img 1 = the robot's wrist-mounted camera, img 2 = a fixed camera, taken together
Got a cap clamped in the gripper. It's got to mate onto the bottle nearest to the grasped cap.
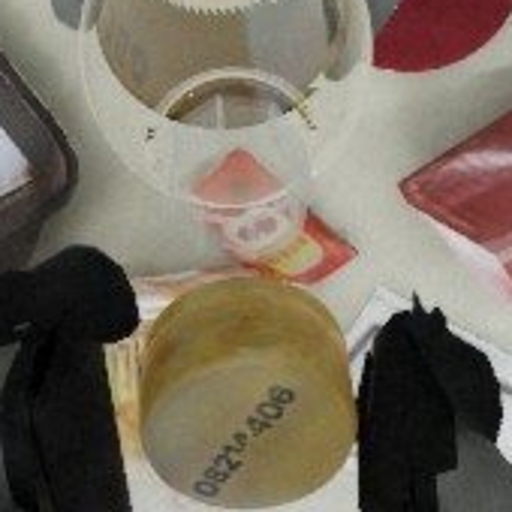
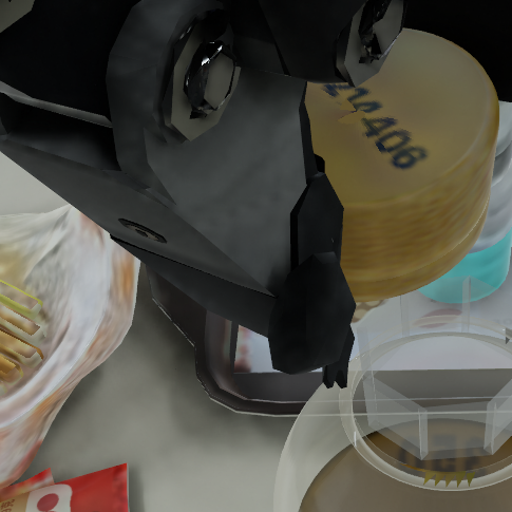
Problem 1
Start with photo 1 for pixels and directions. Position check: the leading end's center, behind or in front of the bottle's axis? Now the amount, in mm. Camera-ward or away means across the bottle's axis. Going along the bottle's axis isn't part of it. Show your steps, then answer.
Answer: Photo 1: leading end at (245, 358), bottle at (238, 199)
Photo 2: leading end at (356, 209), bottle at (446, 343)
Let g be the gap along the axis, d the offset away from photo 1's camera, and s the offset to the right in photo 1
s ≈ -0.3 mm
In photo 1 it looks 22.6 mm out along the axis: 0.54 g + 0.84 d = 22.6
In photo 2 it looks -10.5 mm across the axis (right is positive): -0.91 d - 0.4 s = -10.5
Solving: g = 23.7 mm, d = 11.7 mm
Final answer: 11.7 mm behind

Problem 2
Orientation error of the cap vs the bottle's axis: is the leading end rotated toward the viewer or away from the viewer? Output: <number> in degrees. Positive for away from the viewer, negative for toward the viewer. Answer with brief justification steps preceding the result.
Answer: Leading end at (245, 358)
10 mm back along its center line: (247, 405)
If it were straight, that would be at (247, 408)
The difference has a component of 3.1 px toward the viewer
At about 5.18 px/mm, that's 3.1 / 5.18 = 0.6 mm
Its tail end leans asin(0.6 / 10) = 3° that way, so its leading end points away from the viewer
Final answer: +3
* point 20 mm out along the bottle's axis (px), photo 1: (243, 278)
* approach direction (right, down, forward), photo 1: [0.02, -0.60, 0.80]
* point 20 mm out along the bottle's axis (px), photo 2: (448, 255)
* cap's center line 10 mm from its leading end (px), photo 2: (356, 155)
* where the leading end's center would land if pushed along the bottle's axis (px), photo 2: (366, 314)
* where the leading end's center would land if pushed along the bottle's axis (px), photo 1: (239, 259)

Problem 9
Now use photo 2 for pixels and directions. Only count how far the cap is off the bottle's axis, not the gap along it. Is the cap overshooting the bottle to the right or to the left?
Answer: left
